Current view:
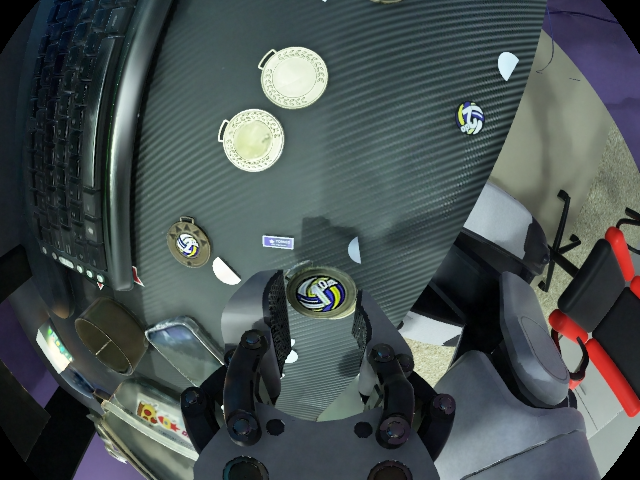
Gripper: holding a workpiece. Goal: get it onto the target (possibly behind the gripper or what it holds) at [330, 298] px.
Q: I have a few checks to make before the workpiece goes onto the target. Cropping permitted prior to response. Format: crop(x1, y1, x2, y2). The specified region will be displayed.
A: crop(230, 170, 440, 380)
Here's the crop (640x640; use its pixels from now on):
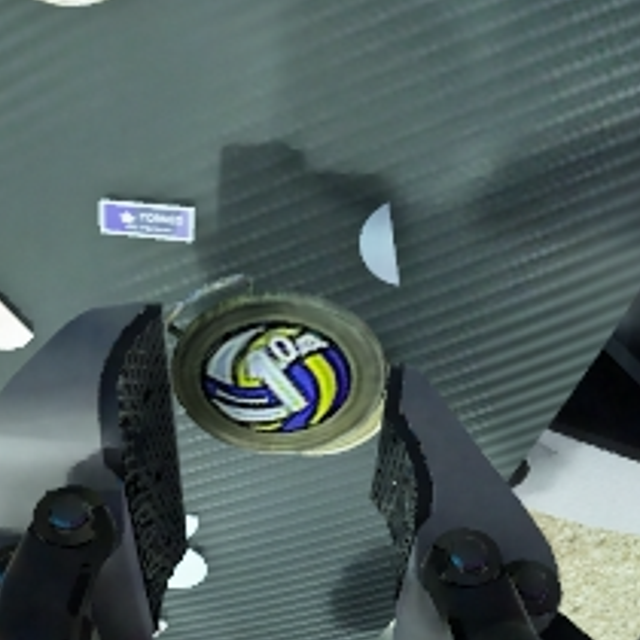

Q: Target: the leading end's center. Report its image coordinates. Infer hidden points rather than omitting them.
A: (271, 368)

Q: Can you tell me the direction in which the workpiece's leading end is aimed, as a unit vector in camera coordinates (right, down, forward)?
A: [0.03, -0.50, 0.86]

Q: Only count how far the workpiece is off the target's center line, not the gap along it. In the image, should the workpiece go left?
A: No

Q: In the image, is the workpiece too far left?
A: Yes

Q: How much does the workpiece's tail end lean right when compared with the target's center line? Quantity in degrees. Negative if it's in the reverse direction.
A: +1

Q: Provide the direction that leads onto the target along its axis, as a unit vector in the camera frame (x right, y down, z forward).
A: [0.04, -0.43, 0.90]

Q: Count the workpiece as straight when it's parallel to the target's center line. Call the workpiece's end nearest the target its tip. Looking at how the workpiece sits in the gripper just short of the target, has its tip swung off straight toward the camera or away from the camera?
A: Its tip has swung 5° toward the camera.

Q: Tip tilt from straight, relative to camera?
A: 5° toward the camera.

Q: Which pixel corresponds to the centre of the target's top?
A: (305, 392)

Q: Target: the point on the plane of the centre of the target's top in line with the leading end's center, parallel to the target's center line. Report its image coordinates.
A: (278, 283)

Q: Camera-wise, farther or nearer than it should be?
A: Nearer

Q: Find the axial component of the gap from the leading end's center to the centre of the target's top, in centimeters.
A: 3.04 cm
